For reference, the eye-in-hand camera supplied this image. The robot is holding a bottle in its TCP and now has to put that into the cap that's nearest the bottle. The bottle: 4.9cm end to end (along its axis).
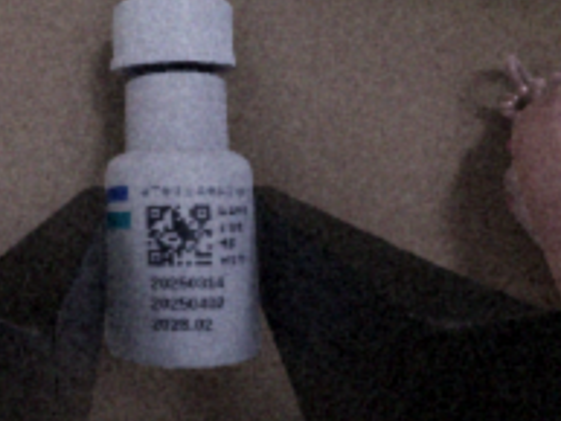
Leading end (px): [174, 85]
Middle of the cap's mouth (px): [172, 70]
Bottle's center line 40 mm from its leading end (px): [181, 303]
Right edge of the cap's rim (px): [226, 68]
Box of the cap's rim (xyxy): [120, 62, 225, 76]
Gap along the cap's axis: 3.6 mm
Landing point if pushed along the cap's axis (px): [174, 67]
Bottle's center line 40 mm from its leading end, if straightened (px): [179, 296]

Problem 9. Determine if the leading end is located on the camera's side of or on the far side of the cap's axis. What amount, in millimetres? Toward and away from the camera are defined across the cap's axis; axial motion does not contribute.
Hard to tell from this view: probably between 20.0 mm to the camera's side and 2.0 mm to the camera's side. I'd look again from closer, or from another side.

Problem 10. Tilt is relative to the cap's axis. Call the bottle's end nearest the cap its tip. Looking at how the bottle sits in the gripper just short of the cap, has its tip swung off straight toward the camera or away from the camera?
Its tip has swung 9.2° away from the camera.
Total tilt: 9.2 deg
